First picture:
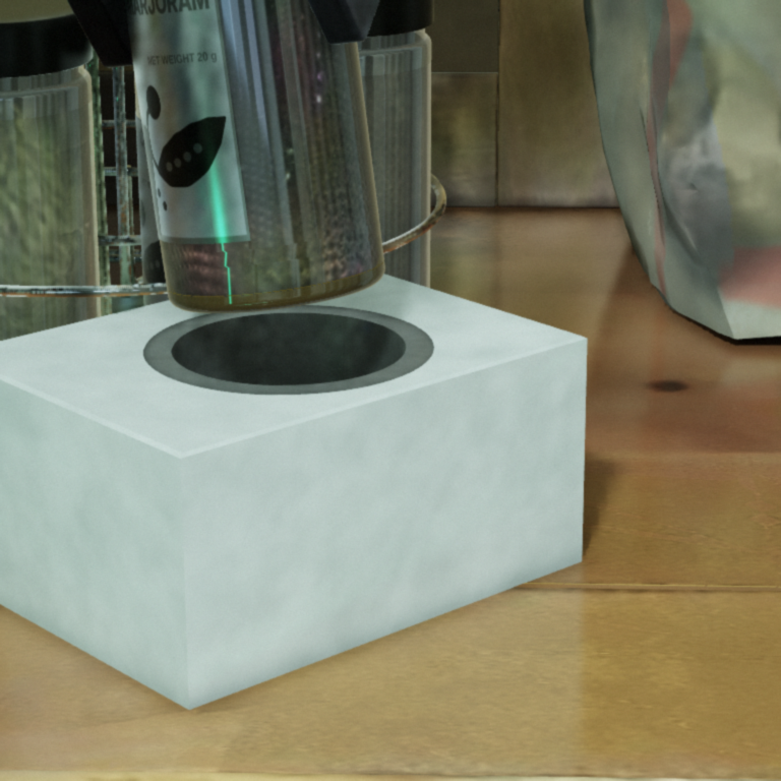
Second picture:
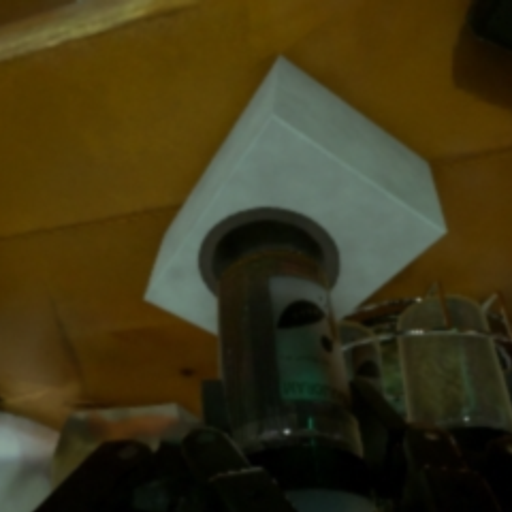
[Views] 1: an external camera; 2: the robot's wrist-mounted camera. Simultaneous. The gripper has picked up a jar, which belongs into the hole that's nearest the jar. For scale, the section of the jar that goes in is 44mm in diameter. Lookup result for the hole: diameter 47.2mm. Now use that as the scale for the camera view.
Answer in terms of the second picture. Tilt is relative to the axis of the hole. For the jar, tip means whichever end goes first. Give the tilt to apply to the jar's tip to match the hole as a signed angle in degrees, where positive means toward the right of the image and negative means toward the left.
+9°
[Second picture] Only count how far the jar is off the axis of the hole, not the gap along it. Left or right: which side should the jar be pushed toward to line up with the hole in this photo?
left
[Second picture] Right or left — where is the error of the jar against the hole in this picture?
Right
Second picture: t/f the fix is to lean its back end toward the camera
true
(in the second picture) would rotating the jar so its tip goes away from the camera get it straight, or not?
yes
